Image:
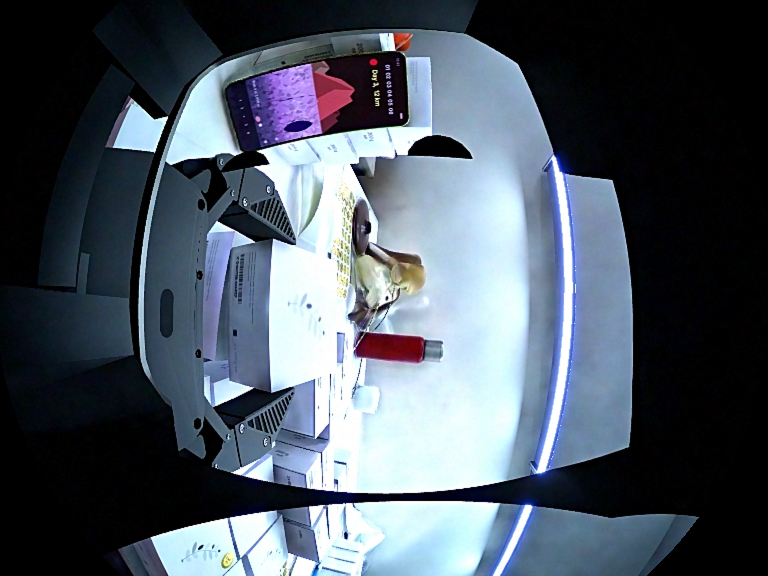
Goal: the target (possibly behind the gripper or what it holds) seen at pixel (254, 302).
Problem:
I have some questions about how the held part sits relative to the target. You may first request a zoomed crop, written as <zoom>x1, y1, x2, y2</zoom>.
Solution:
<zoom>70, 140, 370, 440</zoom>
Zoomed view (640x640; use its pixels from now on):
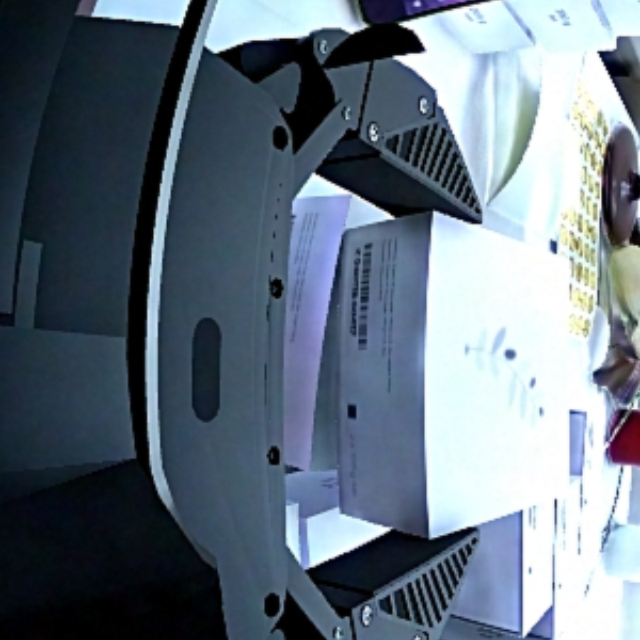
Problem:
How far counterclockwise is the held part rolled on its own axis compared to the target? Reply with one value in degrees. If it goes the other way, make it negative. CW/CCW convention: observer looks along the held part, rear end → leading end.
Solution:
+5
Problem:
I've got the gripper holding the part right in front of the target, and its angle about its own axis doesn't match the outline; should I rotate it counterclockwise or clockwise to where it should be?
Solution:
Rotate it 5° clockwise.
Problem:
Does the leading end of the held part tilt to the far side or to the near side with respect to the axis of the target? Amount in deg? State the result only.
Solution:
Far side, 12°
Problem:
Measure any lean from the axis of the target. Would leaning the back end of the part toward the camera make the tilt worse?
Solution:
Yes
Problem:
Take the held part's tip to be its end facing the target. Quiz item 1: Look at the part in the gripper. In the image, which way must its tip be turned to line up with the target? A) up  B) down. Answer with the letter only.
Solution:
A
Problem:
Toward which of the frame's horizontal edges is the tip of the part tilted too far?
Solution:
Toward the bottom edge
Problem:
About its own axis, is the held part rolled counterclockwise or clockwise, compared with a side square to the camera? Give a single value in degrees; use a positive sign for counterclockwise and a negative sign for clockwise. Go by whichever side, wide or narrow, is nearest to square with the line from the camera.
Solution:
0
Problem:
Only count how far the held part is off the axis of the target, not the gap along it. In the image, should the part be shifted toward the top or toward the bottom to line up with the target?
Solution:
Toward the top
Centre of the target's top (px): (393, 346)
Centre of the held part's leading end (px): (419, 373)
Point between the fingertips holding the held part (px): (467, 375)
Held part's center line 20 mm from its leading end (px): (454, 374)
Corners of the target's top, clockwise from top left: (351, 192), (460, 255), (434, 462), (309, 473)
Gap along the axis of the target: 14.5 mm
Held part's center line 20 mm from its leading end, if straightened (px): (460, 379)
